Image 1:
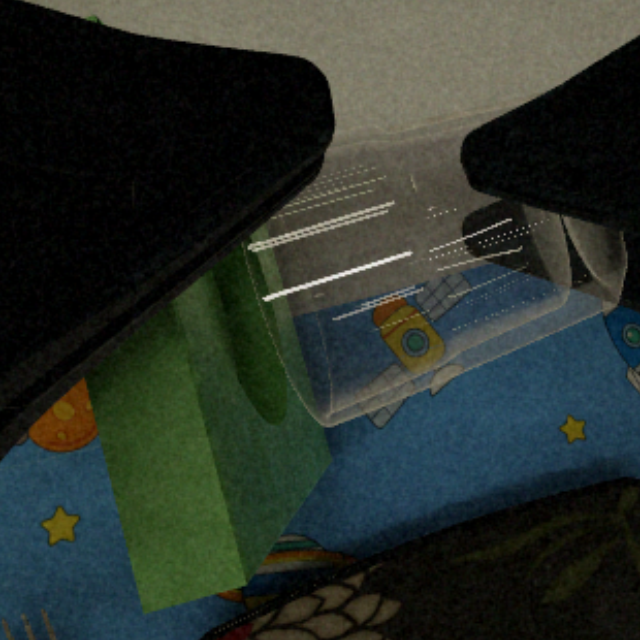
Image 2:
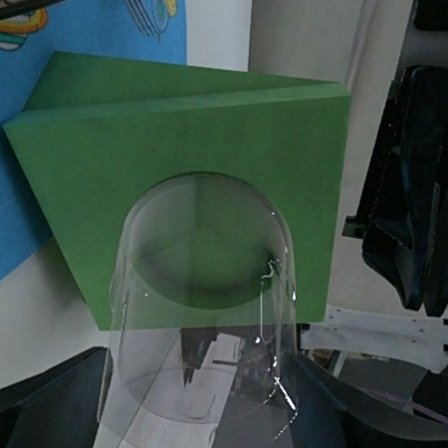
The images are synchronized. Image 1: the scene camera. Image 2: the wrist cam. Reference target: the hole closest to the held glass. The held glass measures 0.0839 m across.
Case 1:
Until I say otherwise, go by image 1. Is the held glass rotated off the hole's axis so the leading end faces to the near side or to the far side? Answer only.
Far side

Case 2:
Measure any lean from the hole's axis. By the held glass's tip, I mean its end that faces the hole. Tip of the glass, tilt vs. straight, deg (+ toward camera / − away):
-1.8°

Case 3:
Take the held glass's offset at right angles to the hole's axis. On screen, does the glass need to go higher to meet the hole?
Yes

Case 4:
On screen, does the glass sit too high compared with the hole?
No

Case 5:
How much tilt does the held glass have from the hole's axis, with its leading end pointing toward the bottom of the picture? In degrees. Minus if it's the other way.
+1.3

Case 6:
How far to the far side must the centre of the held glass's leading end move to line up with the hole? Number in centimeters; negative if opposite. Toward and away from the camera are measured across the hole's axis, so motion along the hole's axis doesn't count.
+0.25

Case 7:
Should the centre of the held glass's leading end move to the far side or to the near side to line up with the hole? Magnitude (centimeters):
Far side, 0.25 cm
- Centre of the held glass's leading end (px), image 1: (287, 291)
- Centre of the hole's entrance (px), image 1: (241, 288)
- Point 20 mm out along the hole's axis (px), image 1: (304, 269)
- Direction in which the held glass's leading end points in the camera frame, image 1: [-0.95, 0.30, 0.07]
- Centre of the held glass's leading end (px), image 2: (207, 256)
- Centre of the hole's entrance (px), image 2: (207, 250)
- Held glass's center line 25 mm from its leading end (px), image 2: (205, 288)
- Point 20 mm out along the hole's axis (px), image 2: (204, 273)
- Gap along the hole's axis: 1.33 cm
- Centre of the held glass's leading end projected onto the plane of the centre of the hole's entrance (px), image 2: (209, 242)
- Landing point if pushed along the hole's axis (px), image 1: (244, 304)

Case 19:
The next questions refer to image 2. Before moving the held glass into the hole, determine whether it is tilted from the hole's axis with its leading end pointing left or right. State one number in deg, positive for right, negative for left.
-2.2
